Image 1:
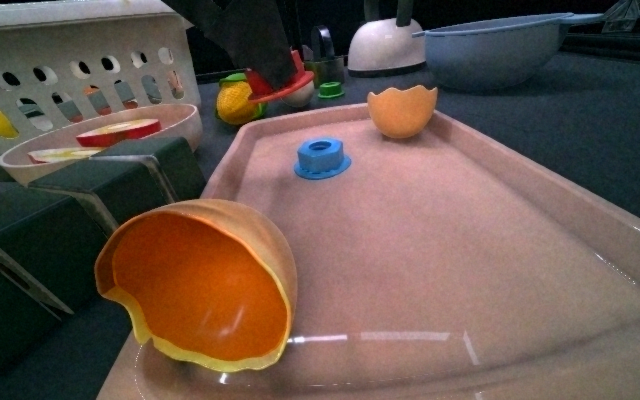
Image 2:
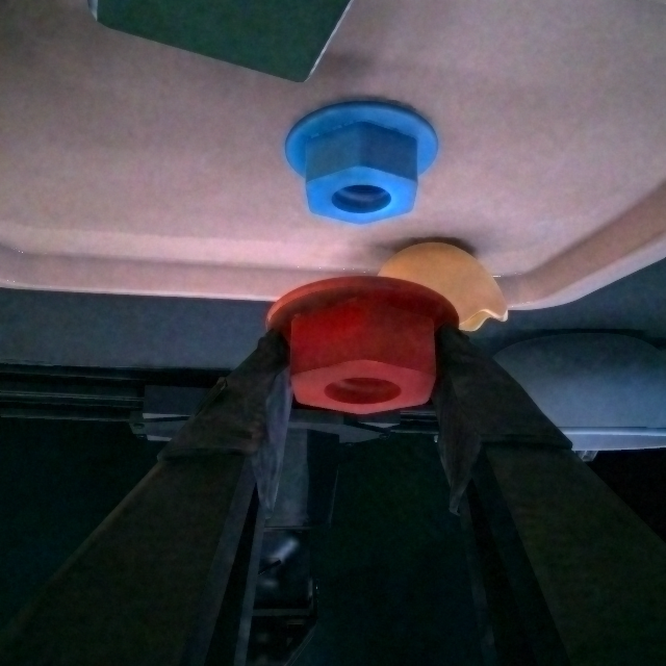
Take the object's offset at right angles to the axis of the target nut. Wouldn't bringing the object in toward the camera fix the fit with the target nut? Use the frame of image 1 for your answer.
No
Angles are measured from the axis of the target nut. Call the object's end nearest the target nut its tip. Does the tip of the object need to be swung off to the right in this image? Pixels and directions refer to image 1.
No.
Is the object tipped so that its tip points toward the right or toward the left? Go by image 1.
Its tip points toward the right.
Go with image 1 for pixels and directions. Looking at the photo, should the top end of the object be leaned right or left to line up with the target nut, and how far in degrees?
Right, 11°
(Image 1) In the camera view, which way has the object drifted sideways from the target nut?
To the left
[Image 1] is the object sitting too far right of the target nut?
no
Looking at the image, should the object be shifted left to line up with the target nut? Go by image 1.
No
